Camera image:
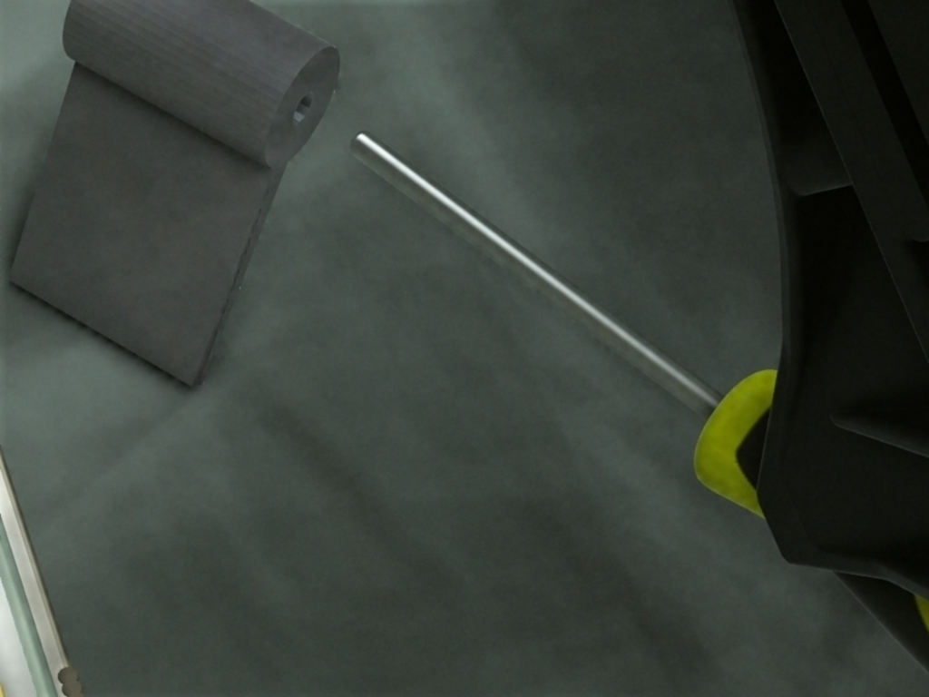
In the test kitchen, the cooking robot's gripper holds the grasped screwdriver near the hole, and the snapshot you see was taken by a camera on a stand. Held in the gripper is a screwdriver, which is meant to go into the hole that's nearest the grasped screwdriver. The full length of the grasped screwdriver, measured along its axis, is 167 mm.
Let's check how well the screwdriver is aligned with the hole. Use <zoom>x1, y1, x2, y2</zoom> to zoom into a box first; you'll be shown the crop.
<zoom>250, 30, 520, 300</zoom>
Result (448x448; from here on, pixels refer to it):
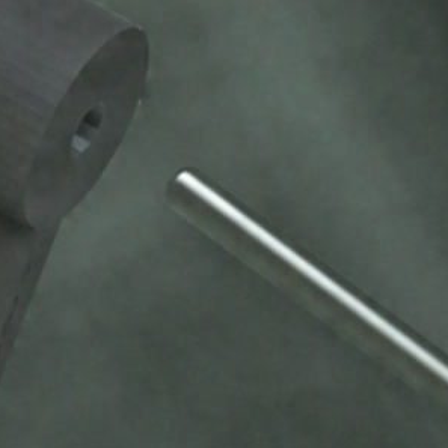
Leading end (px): (176, 182)
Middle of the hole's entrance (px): (87, 129)
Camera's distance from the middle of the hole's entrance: 37.8 cm
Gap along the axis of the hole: 7.1 mm
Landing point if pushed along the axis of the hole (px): (115, 150)
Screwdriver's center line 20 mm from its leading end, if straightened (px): (347, 276)
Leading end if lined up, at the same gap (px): (149, 162)

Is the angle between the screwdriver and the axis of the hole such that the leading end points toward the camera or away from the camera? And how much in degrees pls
10° away

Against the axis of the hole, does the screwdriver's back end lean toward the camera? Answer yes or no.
Yes

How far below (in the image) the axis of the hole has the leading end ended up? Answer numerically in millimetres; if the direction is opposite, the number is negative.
0.5

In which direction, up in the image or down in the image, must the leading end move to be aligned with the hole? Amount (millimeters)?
0.5 mm up

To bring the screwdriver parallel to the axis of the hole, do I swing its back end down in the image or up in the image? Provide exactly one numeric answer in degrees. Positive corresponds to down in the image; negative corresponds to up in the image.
-7

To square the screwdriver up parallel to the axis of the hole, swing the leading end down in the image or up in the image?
Down

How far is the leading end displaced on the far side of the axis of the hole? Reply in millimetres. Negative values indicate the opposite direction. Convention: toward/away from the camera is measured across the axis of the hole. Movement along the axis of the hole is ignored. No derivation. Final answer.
10.8
